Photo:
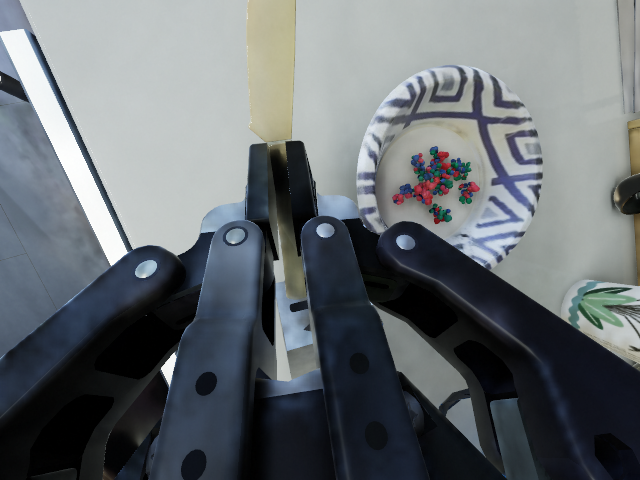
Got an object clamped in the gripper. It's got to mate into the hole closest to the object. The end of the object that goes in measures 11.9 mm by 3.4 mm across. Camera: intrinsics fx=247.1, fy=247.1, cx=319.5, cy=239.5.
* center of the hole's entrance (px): x=301, y=305
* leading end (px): x=297, y=298
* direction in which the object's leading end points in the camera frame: [0.02, 0.84, 0.55]
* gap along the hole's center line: 11.8 mm
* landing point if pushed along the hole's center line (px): x=298, y=310
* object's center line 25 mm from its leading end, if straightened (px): x=295, y=268
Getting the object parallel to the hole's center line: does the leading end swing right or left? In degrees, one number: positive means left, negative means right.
1
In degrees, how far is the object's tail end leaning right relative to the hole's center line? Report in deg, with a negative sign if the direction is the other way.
-1
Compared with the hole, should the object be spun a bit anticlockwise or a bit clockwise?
anticlockwise
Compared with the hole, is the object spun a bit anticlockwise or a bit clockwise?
clockwise
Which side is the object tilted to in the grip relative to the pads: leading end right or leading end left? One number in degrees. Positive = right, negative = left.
-1
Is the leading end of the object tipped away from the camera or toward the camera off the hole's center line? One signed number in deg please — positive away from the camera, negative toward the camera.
-9
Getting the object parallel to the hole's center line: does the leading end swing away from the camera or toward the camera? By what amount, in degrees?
9° away
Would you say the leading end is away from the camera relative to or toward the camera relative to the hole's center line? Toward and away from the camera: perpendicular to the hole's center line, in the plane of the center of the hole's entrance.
toward
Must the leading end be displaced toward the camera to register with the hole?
no
